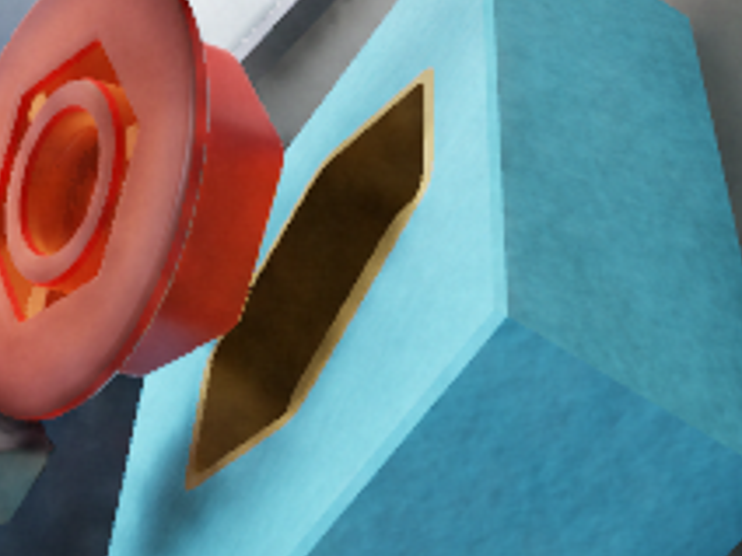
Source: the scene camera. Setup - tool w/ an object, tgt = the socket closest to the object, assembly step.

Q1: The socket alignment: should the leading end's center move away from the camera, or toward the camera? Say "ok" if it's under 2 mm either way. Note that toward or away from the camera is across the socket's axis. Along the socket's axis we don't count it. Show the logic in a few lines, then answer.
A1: Leading end at (187, 214), socket at (308, 277)
Gap along the axis ≈ 7.7 mm
Pushed straight in, it lands at (268, 262)
Its miss has a component of 42.8 px away from the camera
Scale that way ≈ 3.04 px/mm
Offset = 42.8 / 3.04 = 14.1 mm
=> toward

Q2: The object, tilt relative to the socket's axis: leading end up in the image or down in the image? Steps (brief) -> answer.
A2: Leading end at (187, 214)
10 mm back along its center line: (81, 186)
If it were straight, that would be at (80, 151)
The difference has a component of 29.8 px down in the image
At about 12.77 px/mm, that's 29.8 / 12.77 = 2.3 mm
Its back end leans asin(2.3 / 10) = 13° that way, so its leading end points up in the image
=> up

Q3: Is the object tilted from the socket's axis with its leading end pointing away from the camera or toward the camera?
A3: away
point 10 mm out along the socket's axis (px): (195, 210)
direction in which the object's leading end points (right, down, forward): [0.82, 0.23, 0.53]
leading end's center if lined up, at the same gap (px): (222, 226)
